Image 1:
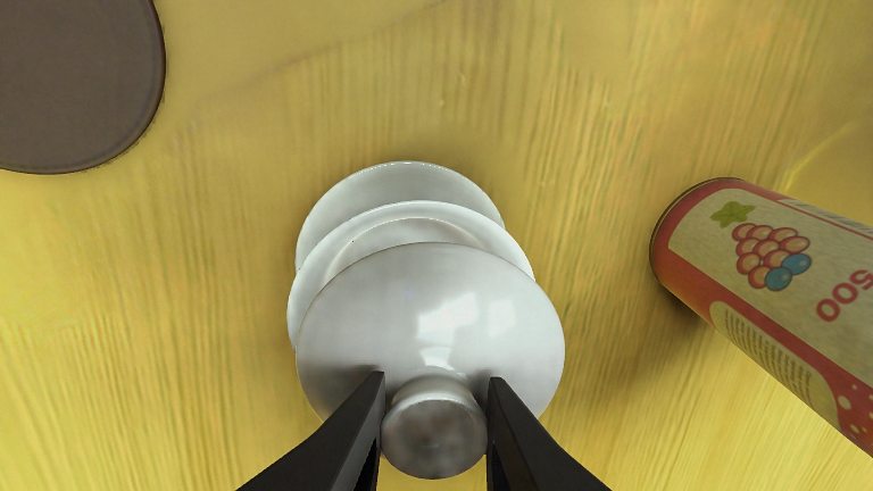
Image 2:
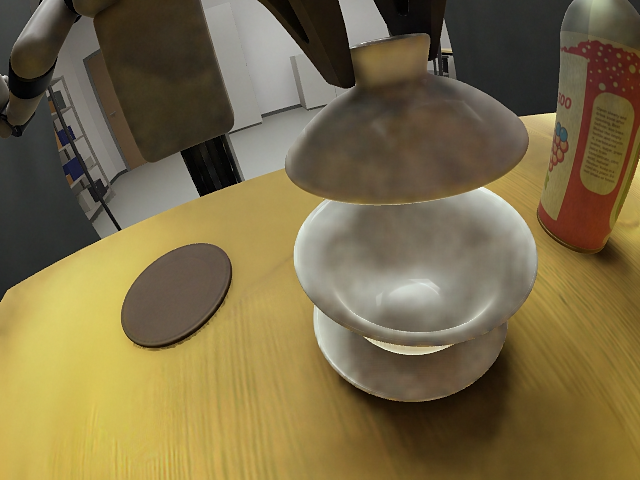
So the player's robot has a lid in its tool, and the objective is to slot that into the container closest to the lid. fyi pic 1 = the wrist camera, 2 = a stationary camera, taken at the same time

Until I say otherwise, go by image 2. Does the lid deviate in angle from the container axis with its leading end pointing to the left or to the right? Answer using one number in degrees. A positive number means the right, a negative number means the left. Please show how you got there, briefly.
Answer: Leading end at (403, 132)
20 mm back along its center line: (389, 69)
If it were straight, that would be at (397, 67)
The difference has a component of 7.5 px to the left
At about 3.58 px/mm, that's 7.5 / 3.58 = 2.1 mm
Its tail end leans asin(2.1 / 20) = 6° that way, so its leading end points to the right
Answer: 6

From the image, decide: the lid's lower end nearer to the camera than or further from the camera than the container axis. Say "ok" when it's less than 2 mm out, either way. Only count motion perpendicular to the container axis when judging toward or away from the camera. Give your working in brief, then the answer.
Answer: Image 2: leading end at (403, 132), container at (416, 230)
Image 1: leading end at (431, 361), container at (416, 319)
Let g be the gap along the axis, d the offset away from image 2's camera, and s the offset to the right in image 2
s ≈ -3.8 mm
In image 2 it looks 29.7 mm out along the axis: 0.78 g + 0.63 d + 0.02 s = 29.7
In image 1 it looks 12.4 mm out along the axis: 0.55 g - 0.6 d + 0.59 s = 12.4
Solving: g = 33.3 mm, d = 6.1 mm
Answer: Further

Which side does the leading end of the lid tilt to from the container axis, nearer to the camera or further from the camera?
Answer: Further
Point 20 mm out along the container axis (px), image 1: (423, 354)
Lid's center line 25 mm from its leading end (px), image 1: (434, 428)
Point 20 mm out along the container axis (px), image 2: (417, 180)
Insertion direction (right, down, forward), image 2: [0.19, 0.76, 0.63]
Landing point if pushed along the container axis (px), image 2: (406, 219)
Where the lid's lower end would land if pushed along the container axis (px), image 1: (417, 301)
